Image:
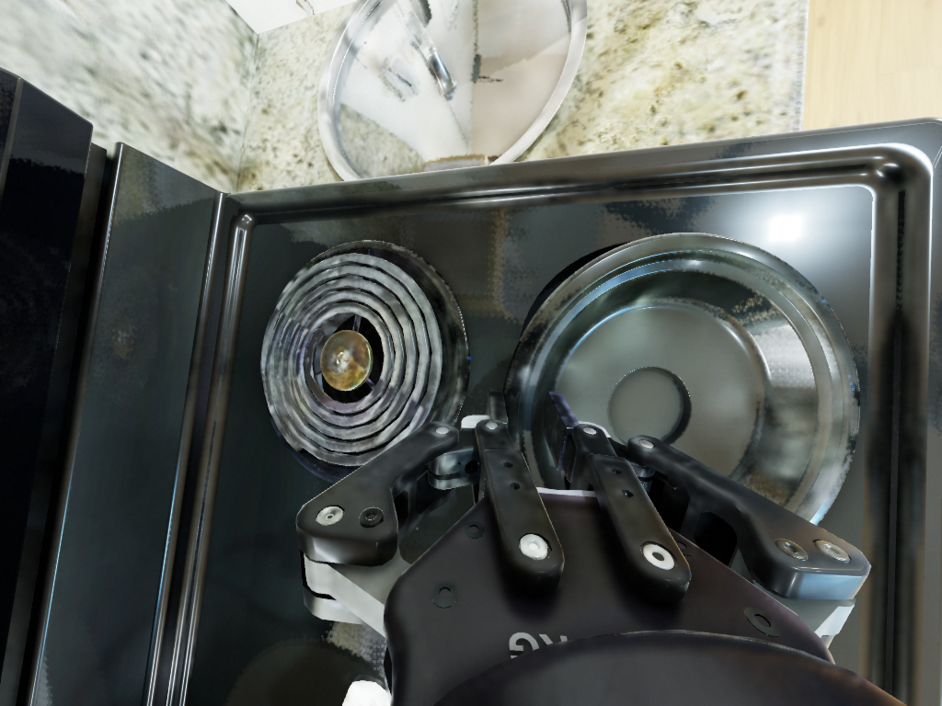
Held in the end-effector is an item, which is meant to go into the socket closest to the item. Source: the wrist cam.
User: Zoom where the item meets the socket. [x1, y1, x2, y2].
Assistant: [300, 176, 830, 706]
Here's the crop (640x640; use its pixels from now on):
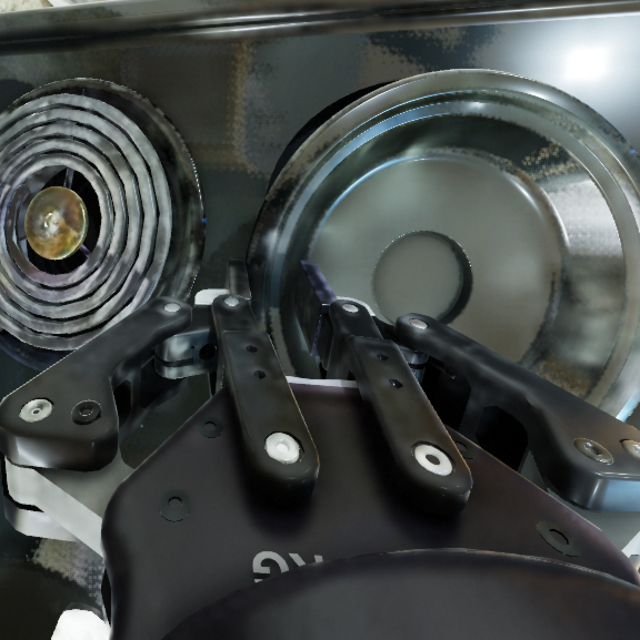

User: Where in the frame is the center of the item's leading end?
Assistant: (416, 279)

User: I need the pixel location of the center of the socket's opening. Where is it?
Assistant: (408, 220)

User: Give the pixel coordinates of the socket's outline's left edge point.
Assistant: (262, 223)

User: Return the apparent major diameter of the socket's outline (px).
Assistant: 330 px

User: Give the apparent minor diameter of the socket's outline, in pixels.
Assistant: 290 px

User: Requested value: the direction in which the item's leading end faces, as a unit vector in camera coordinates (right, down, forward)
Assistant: [-0.03, -0.10, 0.99]

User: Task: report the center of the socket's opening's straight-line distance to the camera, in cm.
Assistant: 25.5 cm

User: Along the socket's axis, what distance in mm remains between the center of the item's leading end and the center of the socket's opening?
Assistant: Hard to tell from nearly end-on: roughly 19 to 46 mm. A look from the side would settle it.

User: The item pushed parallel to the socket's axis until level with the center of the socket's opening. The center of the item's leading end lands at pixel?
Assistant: (406, 275)

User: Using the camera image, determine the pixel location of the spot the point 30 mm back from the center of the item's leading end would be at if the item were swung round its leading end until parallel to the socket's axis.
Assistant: (430, 285)

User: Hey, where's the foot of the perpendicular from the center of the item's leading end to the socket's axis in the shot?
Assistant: (418, 216)

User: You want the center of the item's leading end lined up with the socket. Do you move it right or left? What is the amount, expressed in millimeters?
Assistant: right, 2.1 mm

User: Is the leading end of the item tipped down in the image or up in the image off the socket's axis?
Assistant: up

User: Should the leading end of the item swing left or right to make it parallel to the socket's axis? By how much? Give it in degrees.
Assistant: right, 20°

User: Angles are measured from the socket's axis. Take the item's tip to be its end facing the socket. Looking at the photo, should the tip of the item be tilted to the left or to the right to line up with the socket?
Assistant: To the right.

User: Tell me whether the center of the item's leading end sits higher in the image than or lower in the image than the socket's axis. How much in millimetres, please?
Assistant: lower, 32.1 mm

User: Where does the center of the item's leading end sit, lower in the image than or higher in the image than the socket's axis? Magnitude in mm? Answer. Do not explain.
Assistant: lower, 32.1 mm
